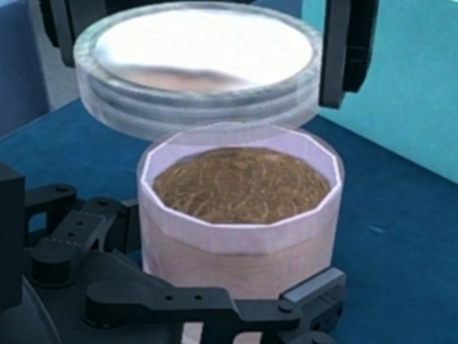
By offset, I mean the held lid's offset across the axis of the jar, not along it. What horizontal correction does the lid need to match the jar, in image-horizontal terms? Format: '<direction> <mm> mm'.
right 13.3 mm
